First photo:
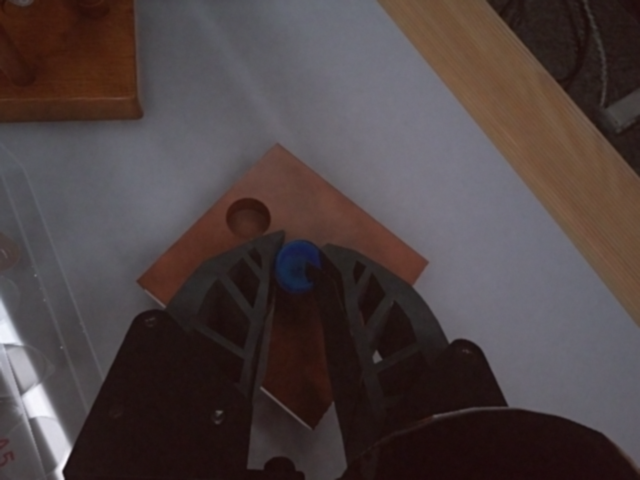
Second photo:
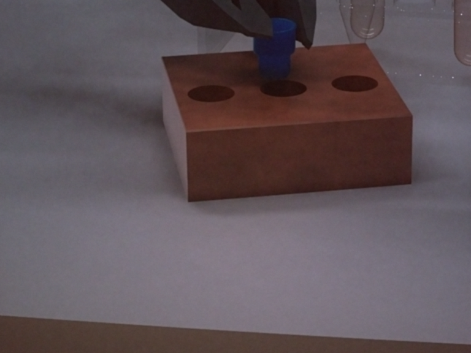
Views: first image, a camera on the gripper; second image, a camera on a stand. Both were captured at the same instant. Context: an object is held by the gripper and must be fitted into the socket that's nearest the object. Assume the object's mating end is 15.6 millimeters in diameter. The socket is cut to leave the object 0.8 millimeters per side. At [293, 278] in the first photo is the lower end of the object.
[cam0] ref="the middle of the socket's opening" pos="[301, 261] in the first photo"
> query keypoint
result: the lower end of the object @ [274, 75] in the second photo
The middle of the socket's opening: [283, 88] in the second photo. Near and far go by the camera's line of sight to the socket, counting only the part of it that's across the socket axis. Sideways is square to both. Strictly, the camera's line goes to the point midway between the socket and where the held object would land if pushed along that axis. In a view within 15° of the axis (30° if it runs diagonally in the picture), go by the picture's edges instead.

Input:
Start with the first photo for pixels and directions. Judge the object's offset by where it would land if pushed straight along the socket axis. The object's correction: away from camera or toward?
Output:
Away from the camera.
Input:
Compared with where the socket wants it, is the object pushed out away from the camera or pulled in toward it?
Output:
Pulled in
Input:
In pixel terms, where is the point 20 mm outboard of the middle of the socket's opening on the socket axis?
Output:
[310, 244]
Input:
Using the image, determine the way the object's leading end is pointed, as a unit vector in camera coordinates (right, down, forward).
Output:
[-0.19, 0.33, 0.92]
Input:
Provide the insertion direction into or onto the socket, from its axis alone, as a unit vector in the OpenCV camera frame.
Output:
[-0.18, 0.32, 0.93]
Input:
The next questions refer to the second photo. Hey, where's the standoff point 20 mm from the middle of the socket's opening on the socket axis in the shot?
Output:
[282, 36]
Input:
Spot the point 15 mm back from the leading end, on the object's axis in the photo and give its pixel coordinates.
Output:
[274, 37]
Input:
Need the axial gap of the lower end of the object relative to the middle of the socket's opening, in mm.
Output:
2.3 mm
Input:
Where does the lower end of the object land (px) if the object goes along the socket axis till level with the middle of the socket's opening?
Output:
[274, 81]
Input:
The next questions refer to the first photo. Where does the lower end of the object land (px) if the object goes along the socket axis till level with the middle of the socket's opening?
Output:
[292, 280]
